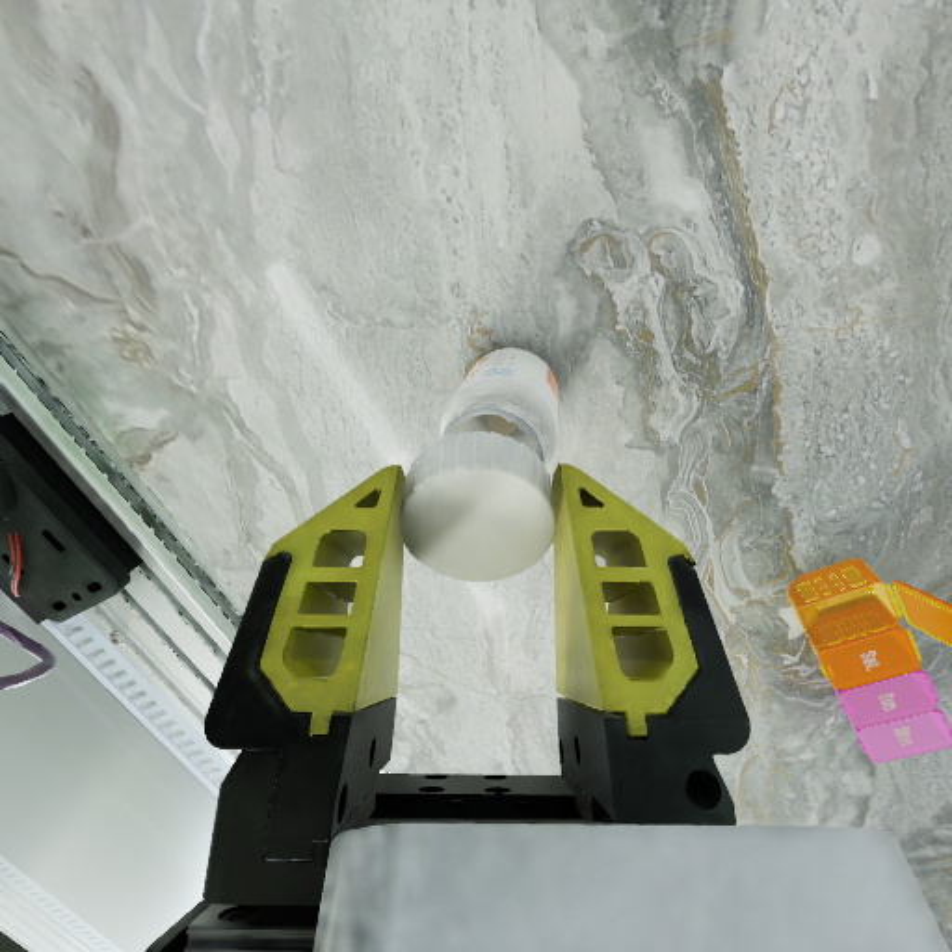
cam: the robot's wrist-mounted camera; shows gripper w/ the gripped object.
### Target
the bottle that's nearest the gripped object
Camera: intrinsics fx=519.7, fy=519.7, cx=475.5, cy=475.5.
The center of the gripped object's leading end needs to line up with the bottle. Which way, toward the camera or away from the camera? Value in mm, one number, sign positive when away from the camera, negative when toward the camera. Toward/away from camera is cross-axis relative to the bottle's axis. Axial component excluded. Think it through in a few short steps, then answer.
Leading end at [478, 493], bottle at [490, 459]
Gap along the axis ≈ 28.7 mm
Pushed straight on, it lands at [490, 454]
Its miss has a component of 5.3 px toward the camera
Scale that way ≈ 2.75 px/mm
Offset = 5.3 / 2.75 = 1.9 mm
Final answer: 1.9
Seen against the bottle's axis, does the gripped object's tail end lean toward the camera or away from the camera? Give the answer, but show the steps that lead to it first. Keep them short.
Leading end at [478, 493]
10 mm back along its center line: [477, 517]
If it were straight, that would be at [472, 510]
The difference has a component of 5.0 px away from the camera
At about 3.25 px/mm, that's 5.0 / 3.25 = 1.5 mm
Its tail end leans asin(1.5 / 10) = 9° that way, so its leading end points toward the camera
Final answer: away
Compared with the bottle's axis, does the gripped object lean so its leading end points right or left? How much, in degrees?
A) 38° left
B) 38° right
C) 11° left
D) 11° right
C
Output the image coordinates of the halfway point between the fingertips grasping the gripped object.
[478, 470]
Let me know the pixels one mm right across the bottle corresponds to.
3.0
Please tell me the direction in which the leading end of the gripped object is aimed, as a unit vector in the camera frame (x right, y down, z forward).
[0.01, -0.60, 0.80]
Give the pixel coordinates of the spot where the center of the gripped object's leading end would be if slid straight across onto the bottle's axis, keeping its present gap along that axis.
[477, 499]
